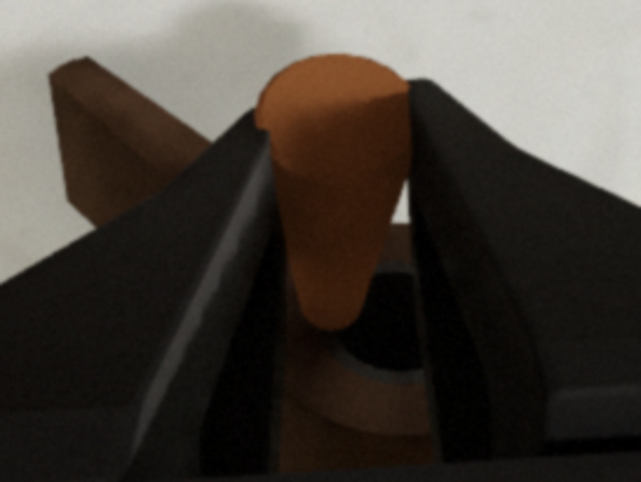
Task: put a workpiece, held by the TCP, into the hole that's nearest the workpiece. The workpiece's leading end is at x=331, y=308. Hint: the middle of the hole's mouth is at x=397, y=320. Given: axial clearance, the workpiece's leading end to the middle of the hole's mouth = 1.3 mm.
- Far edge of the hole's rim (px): x=400, y=272
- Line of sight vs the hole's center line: 41°
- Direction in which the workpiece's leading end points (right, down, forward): [-0.11, 0.58, 0.81]
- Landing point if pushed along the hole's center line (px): x=330, y=315
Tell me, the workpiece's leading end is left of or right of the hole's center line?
Left
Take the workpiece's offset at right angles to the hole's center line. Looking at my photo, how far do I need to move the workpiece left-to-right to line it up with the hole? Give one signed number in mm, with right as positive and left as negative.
+9 mm
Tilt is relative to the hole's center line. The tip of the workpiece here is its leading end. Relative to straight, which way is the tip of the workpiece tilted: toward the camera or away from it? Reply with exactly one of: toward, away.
away
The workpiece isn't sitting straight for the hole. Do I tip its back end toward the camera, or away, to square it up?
Away
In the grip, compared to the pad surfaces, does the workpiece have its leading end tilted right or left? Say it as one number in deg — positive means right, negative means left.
-4
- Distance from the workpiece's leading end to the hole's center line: 9 mm
